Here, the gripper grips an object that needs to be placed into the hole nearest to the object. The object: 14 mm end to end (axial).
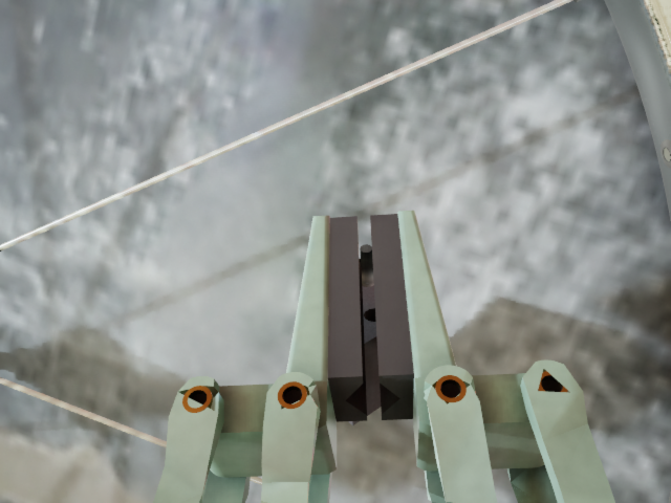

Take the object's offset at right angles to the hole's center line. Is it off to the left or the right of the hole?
left
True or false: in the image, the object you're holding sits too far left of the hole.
True
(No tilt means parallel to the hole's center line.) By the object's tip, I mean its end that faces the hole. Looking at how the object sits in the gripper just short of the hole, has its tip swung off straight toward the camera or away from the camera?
Its tip has swung 13° away from the camera.
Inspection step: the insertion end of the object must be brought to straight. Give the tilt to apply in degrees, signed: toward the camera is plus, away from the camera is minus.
13°
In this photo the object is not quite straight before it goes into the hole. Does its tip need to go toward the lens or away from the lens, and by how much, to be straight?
Toward the lens, 13°
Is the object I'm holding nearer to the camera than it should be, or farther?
It's farther than it should be.
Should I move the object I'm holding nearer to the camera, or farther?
I should move it nearer.
